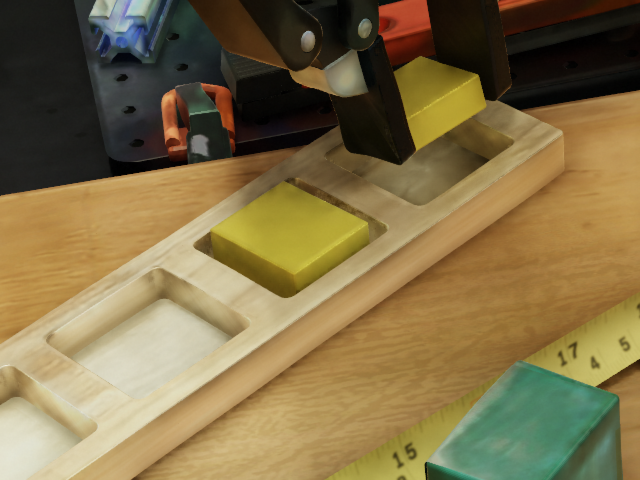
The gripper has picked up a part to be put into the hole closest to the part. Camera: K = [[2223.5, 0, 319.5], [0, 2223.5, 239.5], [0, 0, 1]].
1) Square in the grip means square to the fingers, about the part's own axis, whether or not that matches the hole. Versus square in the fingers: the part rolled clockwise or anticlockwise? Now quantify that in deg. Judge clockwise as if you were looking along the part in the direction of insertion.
clockwise, 3.9 deg
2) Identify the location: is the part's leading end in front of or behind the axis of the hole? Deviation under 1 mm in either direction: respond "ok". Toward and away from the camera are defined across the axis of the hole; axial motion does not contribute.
ok
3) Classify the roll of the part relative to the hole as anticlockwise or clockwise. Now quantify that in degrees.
clockwise, 4.6 deg
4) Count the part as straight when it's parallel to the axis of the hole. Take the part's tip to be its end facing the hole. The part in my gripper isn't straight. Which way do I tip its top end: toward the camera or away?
Toward the camera.
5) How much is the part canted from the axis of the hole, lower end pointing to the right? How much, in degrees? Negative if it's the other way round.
8.9
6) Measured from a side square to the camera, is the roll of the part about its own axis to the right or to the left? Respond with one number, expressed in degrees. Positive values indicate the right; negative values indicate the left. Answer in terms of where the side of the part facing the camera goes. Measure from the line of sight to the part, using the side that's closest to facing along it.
34.0
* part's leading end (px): (415, 123)
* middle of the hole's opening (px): (419, 149)
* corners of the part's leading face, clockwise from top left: (343, 140), (428, 87), (489, 106), (402, 161)
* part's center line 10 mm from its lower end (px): (407, 91)
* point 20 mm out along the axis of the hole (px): (414, 89)
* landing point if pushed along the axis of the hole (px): (418, 149)
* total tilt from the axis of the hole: 11.5 deg
